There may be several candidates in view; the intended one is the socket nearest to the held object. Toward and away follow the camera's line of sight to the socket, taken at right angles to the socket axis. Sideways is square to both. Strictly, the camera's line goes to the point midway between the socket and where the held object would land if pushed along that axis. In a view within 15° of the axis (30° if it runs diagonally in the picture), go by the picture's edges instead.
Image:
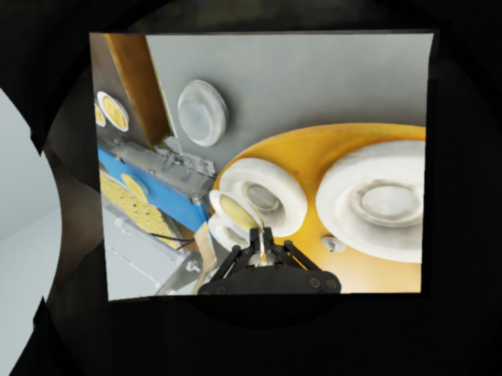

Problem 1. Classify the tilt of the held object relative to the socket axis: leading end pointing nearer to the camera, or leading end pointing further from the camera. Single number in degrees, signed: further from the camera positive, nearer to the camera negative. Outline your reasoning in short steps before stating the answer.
If it were straight, the held object would be seen about 58° from end-on
It's seen about 67° from end-on
Its rear end leans 67 - 58 = 9° further from the camera, so its leading end points nearer to the camera
Final answer: -9
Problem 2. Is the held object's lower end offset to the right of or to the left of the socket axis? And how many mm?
9.5 mm left
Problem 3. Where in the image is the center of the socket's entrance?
[256, 206]
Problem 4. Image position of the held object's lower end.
[244, 208]
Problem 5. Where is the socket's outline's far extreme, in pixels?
[246, 219]
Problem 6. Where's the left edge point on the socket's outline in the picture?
[231, 187]
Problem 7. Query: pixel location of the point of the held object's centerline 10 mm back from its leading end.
[238, 215]
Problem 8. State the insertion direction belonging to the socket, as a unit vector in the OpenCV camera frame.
[0.50, -0.60, 0.63]
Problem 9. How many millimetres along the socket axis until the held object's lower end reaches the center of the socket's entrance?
13.6 mm
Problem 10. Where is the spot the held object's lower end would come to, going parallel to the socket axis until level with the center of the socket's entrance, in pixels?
[250, 200]
